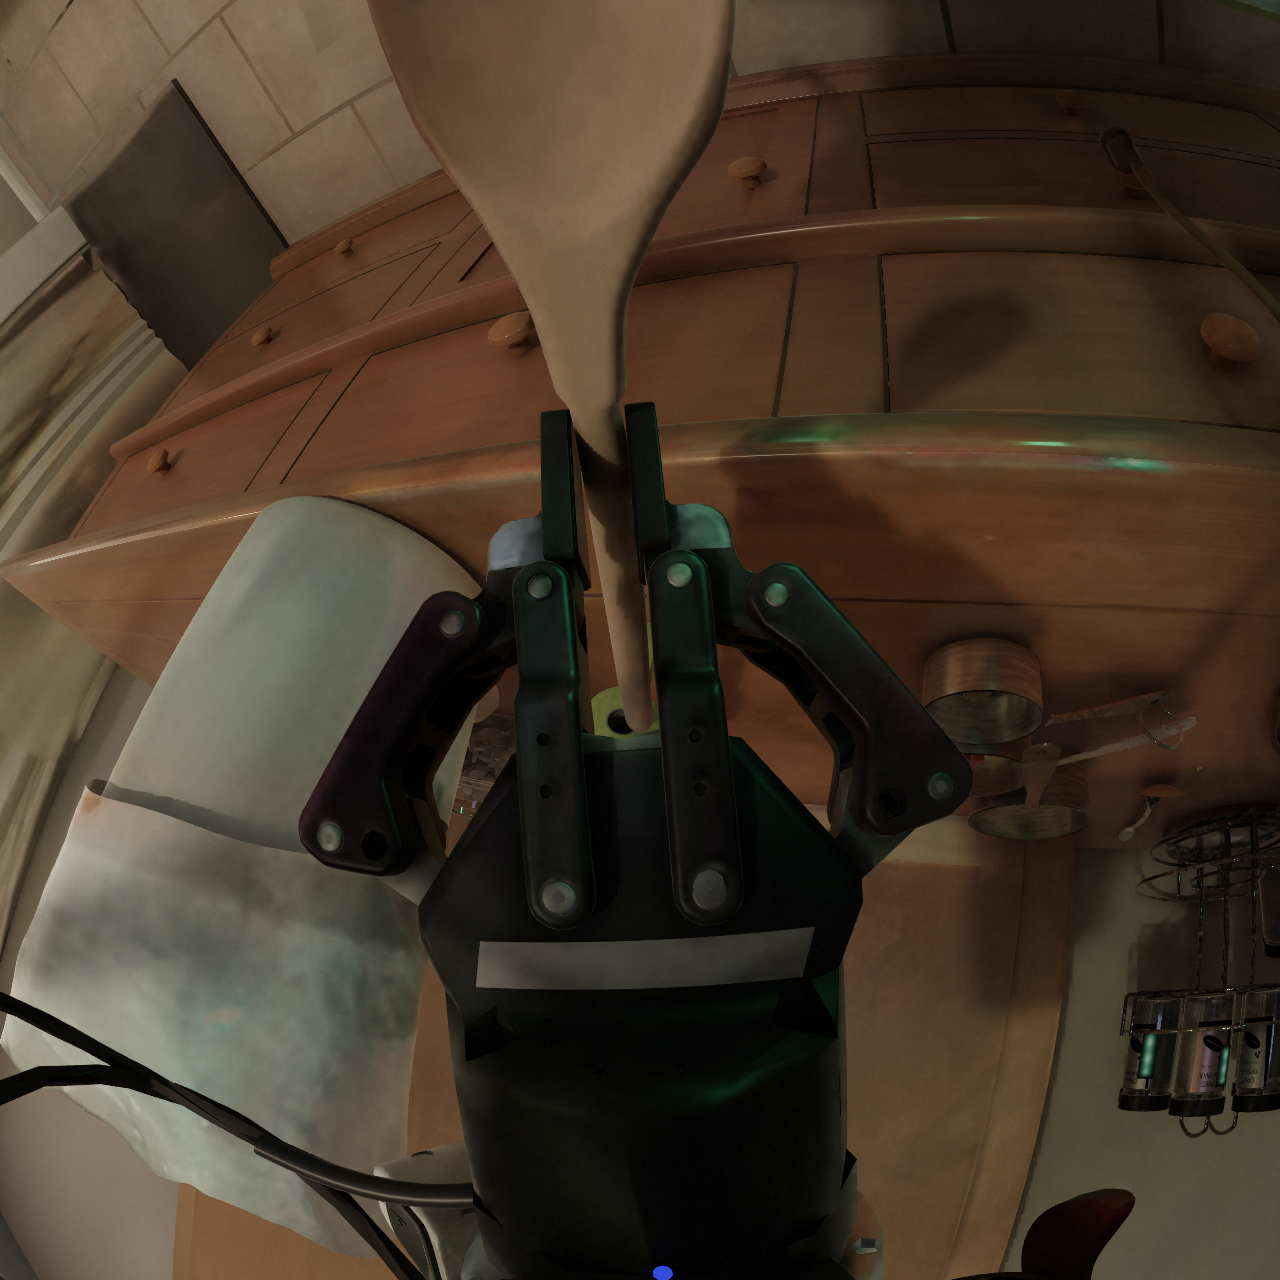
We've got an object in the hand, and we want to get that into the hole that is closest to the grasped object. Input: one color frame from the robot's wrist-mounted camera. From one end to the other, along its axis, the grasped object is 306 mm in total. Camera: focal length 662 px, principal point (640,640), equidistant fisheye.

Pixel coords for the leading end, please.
(639,721)
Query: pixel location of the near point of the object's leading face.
(639,733)
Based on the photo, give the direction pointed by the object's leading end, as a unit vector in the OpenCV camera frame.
[0.06, 0.46, 0.88]
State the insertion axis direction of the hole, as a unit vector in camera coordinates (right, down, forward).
[-0.01, 0.47, 0.88]
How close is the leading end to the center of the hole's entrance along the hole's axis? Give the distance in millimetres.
10 mm
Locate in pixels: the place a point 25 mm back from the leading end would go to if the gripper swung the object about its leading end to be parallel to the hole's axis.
(640,700)
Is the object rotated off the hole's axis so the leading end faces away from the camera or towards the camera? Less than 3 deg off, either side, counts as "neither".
neither
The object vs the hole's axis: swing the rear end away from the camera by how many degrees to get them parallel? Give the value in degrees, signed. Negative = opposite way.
0
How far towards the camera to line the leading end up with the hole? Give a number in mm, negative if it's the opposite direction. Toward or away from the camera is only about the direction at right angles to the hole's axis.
-4
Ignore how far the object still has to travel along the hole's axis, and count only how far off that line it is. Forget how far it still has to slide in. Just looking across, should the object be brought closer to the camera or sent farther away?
farther away
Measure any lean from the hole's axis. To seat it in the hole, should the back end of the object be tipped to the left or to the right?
right
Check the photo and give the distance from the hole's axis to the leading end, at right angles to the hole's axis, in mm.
9
